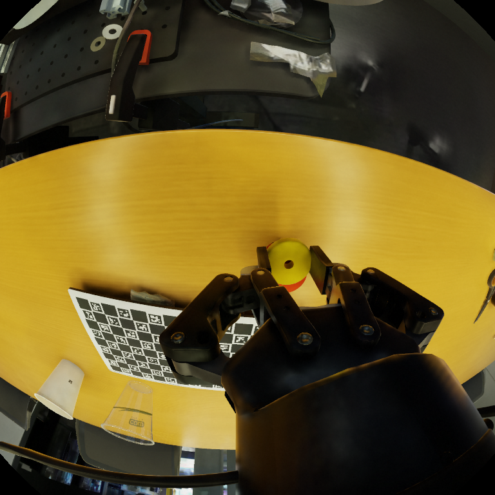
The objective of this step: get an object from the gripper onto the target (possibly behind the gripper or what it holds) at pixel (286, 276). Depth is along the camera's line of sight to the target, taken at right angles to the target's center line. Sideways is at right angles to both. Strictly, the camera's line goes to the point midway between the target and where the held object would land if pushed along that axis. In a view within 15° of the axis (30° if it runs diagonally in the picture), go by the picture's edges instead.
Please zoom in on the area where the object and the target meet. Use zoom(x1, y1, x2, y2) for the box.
zoom(200, 160, 360, 320)
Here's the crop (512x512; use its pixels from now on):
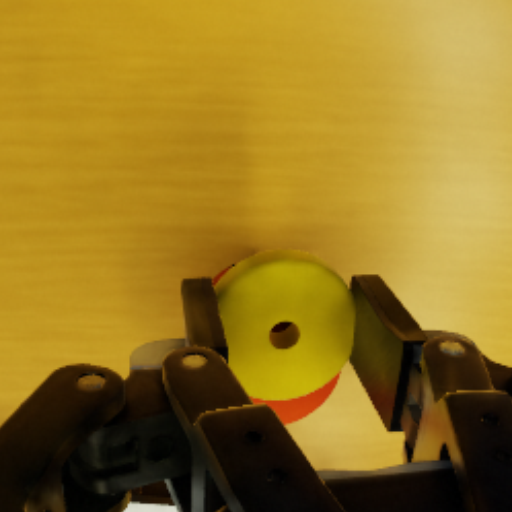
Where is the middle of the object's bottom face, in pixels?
[277, 318]
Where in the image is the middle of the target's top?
[275, 373]
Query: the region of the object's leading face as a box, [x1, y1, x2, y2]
[202, 247, 350, 383]
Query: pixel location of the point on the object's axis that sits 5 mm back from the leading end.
[281, 327]
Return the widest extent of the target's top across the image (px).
139 px
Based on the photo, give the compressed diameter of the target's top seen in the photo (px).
113 px
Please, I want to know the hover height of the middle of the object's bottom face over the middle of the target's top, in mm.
3.7 mm
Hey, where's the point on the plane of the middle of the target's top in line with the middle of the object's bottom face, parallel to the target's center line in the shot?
[274, 311]
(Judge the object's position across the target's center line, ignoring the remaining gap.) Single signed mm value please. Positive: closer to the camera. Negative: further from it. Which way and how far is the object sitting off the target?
18.1
